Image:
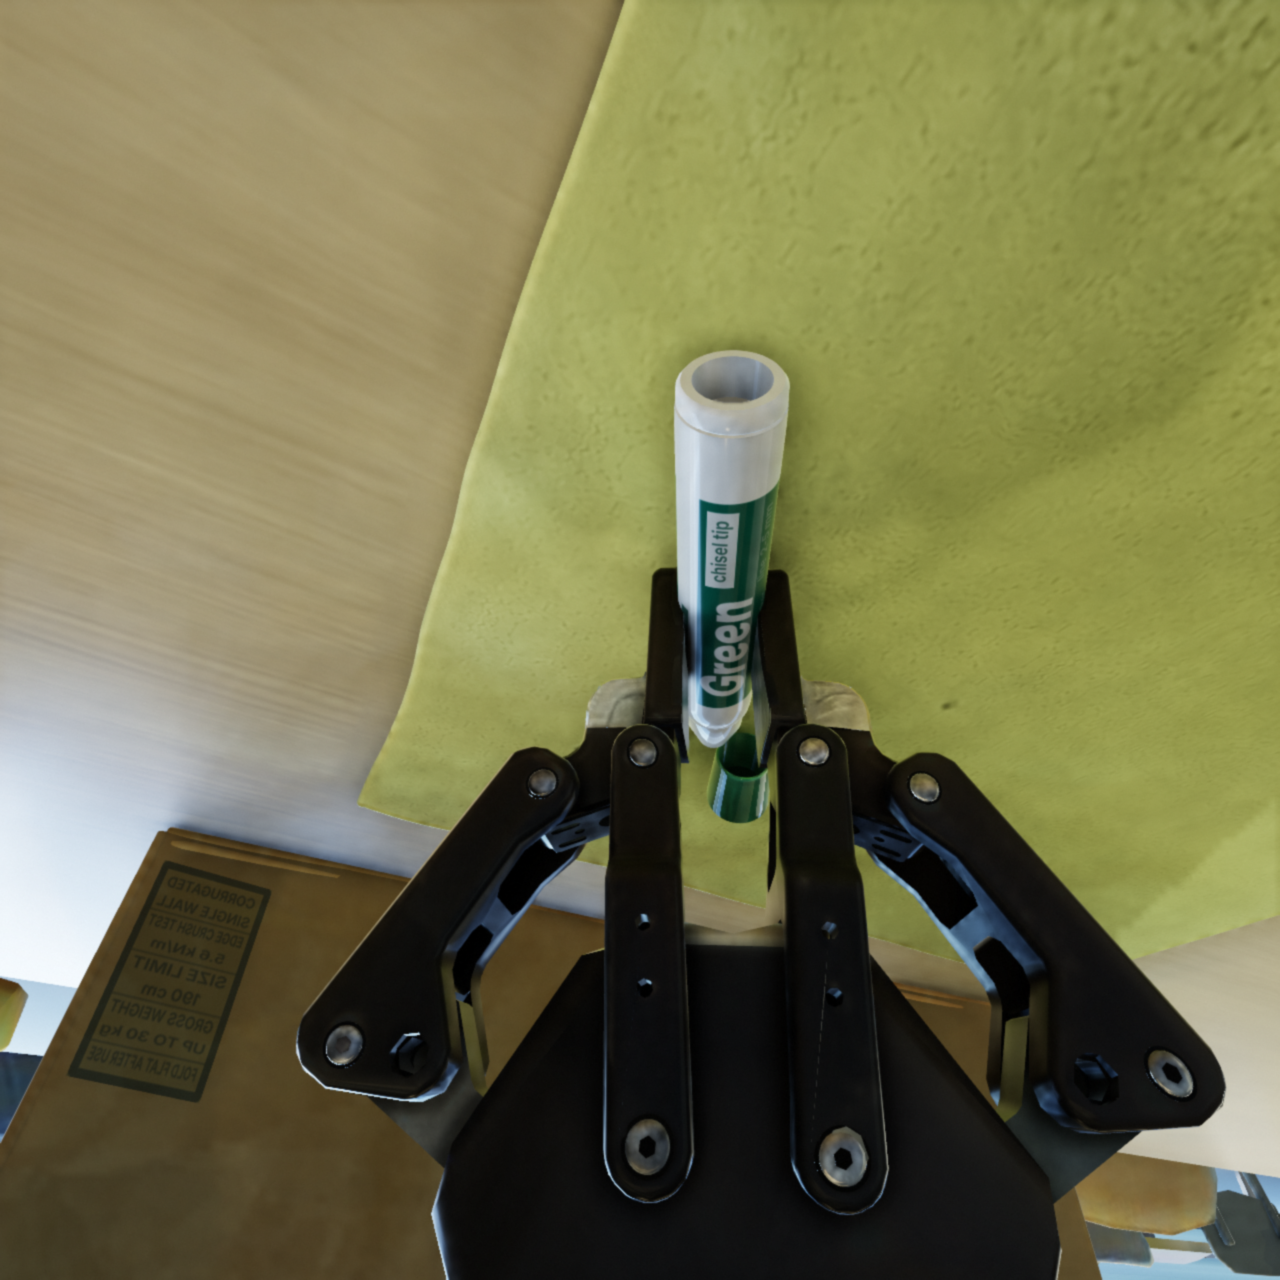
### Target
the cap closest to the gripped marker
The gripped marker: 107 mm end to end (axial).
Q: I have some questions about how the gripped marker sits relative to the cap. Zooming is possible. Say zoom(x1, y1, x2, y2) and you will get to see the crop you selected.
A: zoom(550, 610, 800, 860)
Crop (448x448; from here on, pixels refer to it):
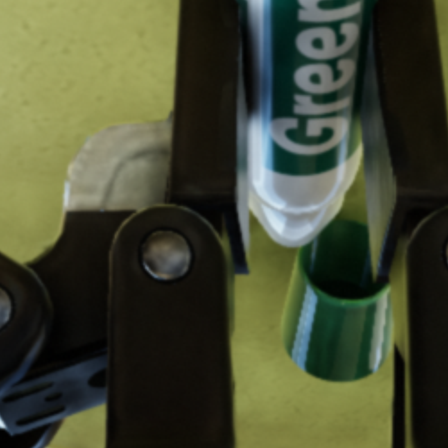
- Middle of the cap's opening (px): (347, 260)
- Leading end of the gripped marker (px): (292, 223)
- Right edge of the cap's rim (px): (394, 267)
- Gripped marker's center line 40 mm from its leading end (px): (301, 64)
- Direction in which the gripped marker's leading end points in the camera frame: [0.05, 0.61, 0.79]
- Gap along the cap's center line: 12.3 mm
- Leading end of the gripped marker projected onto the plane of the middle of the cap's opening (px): (288, 267)
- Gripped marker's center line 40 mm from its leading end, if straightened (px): (309, 45)
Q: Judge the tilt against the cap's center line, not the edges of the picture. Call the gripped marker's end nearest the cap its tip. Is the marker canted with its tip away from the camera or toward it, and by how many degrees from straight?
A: Tip away from the camera, 5°
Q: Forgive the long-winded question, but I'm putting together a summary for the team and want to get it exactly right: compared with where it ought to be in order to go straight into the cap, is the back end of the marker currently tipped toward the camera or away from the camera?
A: Toward
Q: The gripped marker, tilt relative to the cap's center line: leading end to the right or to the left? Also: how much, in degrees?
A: Right, 1°
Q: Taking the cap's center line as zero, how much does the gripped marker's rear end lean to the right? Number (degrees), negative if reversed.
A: -1
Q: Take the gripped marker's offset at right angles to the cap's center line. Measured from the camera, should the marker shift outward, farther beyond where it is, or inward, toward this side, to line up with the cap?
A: Outward
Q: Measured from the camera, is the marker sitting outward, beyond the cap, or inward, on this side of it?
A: Inward
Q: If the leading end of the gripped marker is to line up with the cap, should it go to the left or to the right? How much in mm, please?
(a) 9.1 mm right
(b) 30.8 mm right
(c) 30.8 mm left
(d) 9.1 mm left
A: a
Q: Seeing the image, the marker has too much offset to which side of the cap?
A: The left
